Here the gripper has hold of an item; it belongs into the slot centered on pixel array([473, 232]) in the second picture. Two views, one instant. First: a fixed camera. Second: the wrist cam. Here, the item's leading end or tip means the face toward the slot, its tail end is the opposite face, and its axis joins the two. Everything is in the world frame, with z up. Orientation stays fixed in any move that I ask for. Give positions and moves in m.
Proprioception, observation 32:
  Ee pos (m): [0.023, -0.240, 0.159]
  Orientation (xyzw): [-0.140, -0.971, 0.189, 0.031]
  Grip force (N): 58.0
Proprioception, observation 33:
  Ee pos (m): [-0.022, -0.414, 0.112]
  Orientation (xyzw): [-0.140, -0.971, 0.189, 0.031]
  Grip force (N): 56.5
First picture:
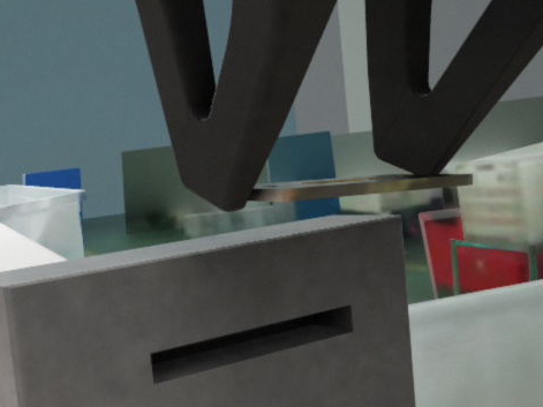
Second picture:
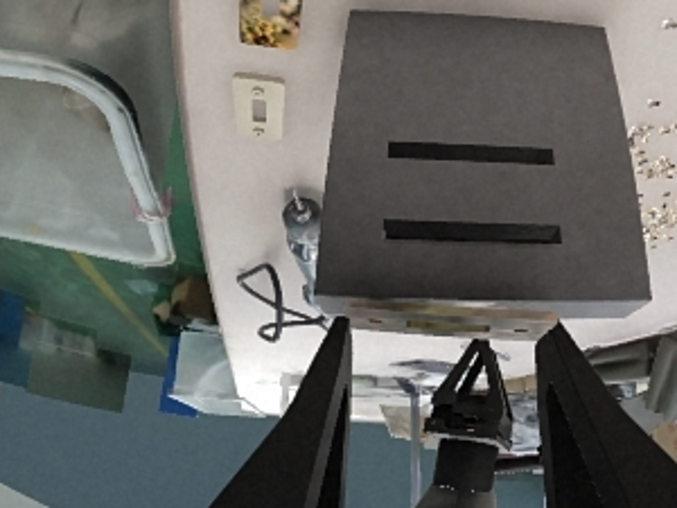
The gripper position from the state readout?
[-0.022, -0.414, 0.112]
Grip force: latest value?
56.5 N
